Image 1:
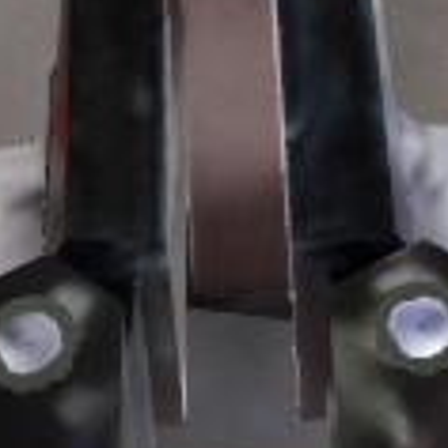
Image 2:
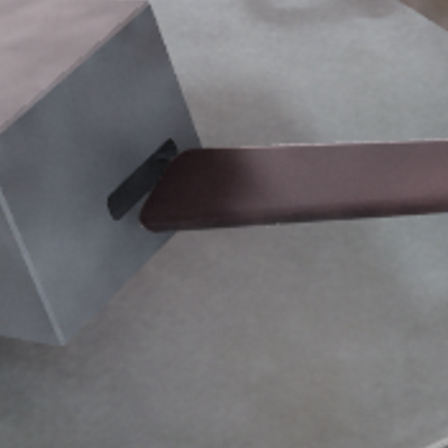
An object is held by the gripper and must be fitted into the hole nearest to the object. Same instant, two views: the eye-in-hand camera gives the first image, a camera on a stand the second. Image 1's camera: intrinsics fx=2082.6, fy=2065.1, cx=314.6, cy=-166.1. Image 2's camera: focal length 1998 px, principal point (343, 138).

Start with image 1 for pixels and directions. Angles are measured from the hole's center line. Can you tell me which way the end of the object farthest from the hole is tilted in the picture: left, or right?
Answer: Left
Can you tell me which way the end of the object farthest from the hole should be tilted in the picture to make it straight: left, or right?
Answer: Right
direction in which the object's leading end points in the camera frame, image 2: [-0.80, 0.06, 0.60]
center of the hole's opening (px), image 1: (237, 297)
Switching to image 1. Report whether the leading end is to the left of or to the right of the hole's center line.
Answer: right
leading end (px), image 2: (157, 190)
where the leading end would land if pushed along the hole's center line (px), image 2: (135, 188)
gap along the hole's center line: 4 mm
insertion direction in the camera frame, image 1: [-0.05, 0.61, 0.79]
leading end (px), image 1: (255, 284)
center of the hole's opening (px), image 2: (143, 179)
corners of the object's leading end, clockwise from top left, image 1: (198, 278), (310, 268), (312, 290), (199, 300)
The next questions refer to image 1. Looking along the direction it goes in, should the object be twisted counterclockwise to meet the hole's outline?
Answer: No.
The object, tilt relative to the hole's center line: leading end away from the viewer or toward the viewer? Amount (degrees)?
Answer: away, 6.9°
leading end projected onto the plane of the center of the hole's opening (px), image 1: (254, 298)
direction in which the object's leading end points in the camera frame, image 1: [0.01, 0.51, 0.86]
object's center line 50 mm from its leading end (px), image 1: (236, 109)
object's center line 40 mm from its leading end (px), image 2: (409, 177)
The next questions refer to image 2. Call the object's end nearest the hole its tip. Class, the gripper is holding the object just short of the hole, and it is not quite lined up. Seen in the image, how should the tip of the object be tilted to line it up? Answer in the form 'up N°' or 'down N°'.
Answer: up 7.1°
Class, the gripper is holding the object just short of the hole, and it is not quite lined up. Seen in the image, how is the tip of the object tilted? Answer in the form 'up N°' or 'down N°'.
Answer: down 7.1°
